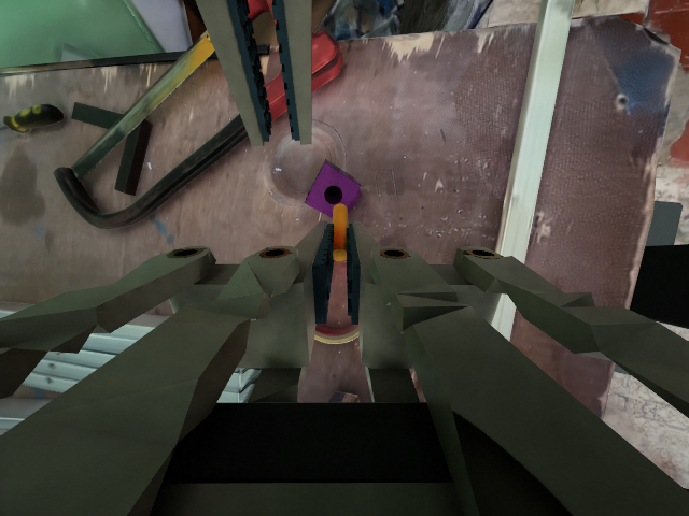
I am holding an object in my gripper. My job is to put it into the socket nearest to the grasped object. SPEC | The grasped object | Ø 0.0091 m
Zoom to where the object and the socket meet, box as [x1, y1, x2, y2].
[290, 150, 400, 260]
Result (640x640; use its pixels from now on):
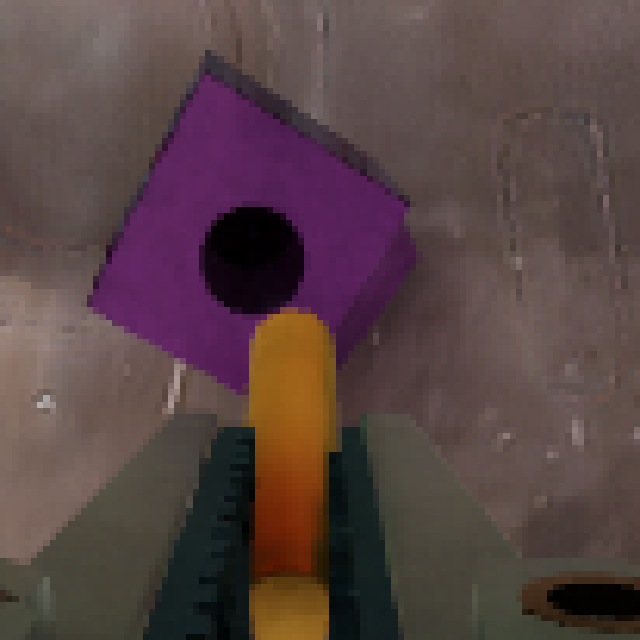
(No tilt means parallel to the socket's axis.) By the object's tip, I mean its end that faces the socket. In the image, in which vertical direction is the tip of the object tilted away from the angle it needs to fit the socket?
Up
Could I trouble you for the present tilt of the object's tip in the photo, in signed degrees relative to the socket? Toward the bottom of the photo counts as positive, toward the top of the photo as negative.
-15°
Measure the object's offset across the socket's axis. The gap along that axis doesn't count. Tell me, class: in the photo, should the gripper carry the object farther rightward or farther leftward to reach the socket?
It should carry it farther leftward.
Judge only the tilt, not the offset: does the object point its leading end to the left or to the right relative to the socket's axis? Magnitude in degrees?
right, 4 deg
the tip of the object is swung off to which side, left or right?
right
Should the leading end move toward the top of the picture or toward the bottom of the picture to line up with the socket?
up
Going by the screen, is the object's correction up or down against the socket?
The correction is up on the screen.
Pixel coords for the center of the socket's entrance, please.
(253, 261)
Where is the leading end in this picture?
(292, 336)
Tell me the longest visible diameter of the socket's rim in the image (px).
111 px
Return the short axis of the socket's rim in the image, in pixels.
106 px
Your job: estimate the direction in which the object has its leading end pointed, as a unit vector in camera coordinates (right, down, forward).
[-0.01, -0.70, 0.71]
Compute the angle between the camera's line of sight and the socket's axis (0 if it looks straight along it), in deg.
12 deg
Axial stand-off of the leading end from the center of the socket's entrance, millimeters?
Hard to tell from nearly end-on: roughly 8 to 24 mm. A side view would settle it.
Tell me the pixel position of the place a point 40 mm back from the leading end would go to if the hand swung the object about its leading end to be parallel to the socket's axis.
(320, 473)
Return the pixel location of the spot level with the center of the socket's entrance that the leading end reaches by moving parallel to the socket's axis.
(284, 297)
